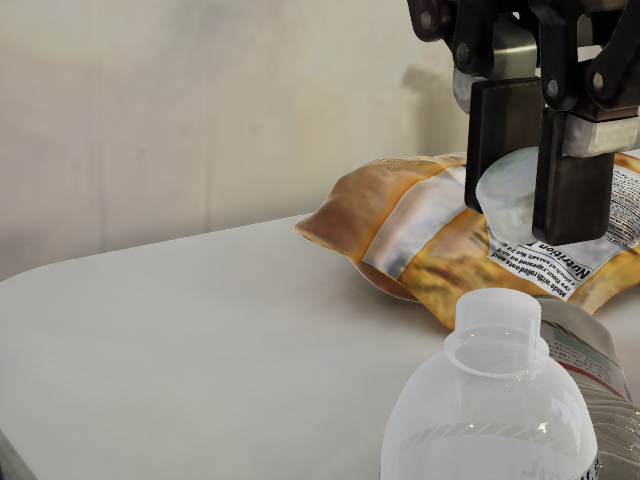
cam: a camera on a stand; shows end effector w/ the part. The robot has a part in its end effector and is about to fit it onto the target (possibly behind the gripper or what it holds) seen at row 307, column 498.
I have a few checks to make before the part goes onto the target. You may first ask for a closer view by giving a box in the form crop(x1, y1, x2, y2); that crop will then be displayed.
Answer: crop(390, 130, 640, 380)
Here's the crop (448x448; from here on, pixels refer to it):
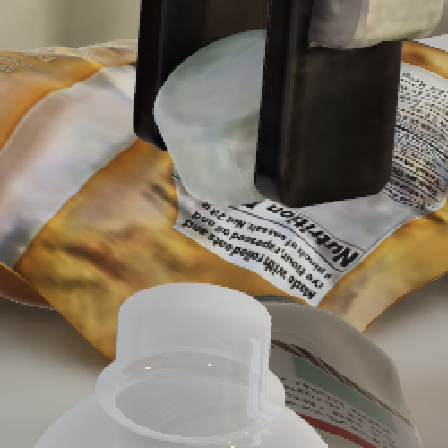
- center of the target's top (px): [195, 318]
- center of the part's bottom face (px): [264, 149]
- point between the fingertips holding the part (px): [262, 165]
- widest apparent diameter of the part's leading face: 176 px
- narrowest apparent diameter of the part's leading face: 94 px
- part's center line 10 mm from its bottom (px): [242, 99]
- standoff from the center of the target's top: 29 mm
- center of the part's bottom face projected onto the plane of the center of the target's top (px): [252, 316]

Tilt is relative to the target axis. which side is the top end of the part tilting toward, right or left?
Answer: left

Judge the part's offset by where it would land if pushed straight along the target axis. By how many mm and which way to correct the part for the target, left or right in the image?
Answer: 9 mm left

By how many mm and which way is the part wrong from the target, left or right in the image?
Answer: 9 mm right

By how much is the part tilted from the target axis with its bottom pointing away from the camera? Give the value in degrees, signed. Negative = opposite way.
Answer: +10

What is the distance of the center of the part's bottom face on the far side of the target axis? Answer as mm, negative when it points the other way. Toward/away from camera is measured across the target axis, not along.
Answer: +2
